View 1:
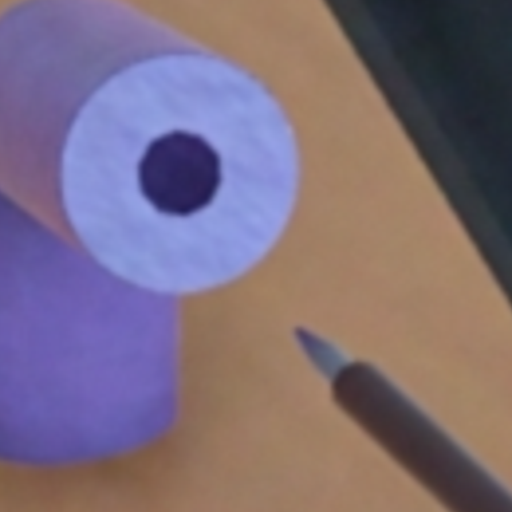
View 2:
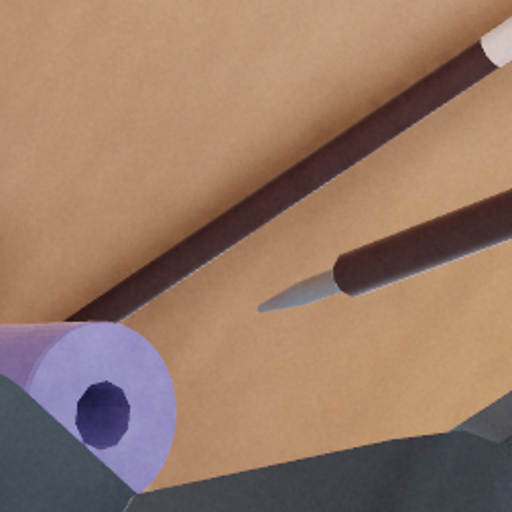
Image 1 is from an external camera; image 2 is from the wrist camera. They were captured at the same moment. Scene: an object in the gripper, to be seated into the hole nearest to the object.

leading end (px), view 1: (296, 329)
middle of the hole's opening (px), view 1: (179, 173)
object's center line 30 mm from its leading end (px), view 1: (455, 479)
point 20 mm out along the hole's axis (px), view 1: (238, 212)
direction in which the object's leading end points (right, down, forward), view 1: [-0.42, -0.33, 0.84]
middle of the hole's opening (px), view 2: (103, 415)
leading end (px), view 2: (256, 310)
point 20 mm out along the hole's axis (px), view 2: (244, 415)
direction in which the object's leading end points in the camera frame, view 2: [-0.73, 0.33, 0.59]
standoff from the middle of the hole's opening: 17.6 mm
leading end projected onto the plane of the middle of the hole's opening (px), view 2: (134, 315)
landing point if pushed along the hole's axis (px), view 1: (243, 292)
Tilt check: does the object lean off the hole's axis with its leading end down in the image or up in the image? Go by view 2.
down
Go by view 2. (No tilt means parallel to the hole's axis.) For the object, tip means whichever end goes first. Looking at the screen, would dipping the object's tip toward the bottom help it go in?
No
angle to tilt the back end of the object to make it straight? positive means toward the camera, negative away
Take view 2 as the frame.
+2.7°
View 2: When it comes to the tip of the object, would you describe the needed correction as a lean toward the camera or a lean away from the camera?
Away
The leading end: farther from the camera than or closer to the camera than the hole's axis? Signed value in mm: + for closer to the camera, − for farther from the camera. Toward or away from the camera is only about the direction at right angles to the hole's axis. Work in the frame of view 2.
-3.5
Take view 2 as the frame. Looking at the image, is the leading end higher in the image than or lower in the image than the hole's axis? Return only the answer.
higher
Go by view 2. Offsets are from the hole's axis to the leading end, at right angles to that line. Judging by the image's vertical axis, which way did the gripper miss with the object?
Up
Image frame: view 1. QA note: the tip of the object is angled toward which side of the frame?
Left
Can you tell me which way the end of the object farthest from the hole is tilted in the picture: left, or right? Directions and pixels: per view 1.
Right
